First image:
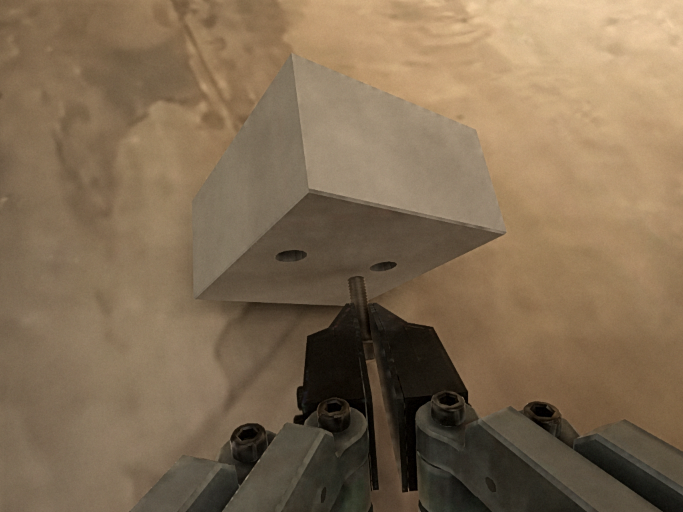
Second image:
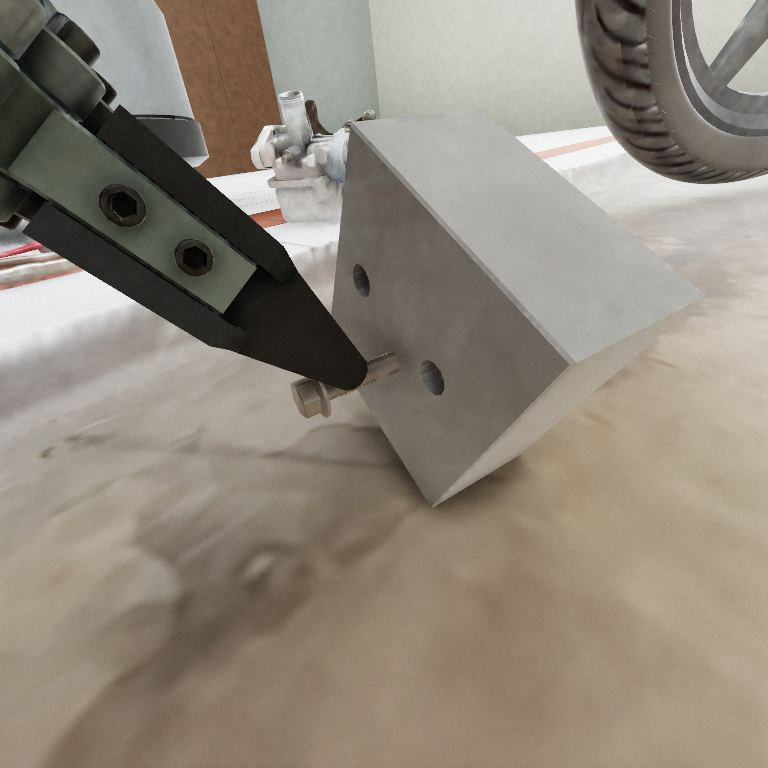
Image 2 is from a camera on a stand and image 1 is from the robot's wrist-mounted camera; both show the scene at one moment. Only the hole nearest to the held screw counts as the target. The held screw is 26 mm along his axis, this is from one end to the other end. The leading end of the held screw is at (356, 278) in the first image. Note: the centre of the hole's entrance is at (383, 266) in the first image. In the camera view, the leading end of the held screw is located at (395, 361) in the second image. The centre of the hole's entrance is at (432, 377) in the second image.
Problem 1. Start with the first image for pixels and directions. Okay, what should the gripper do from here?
Shift the held screw 9.4 mm right and 3.8 mm to the far side. Then push it straight in.
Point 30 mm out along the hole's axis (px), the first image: (399, 357)
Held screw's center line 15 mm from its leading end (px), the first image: (362, 324)
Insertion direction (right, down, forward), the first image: [-0.14, -0.92, 0.36]
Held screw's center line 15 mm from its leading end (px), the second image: (342, 382)
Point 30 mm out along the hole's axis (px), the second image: (317, 428)
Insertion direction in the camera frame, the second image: [0.84, -0.35, 0.41]
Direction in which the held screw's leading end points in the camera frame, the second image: [0.85, -0.36, 0.40]
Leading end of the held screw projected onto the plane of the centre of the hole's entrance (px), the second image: (407, 356)
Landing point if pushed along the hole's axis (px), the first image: (354, 267)
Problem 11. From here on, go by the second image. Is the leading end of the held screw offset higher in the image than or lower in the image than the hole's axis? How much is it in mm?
Higher, 7.2 mm
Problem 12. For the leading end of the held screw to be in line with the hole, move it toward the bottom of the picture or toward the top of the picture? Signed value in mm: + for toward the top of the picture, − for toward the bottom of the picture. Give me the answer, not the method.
-7.2
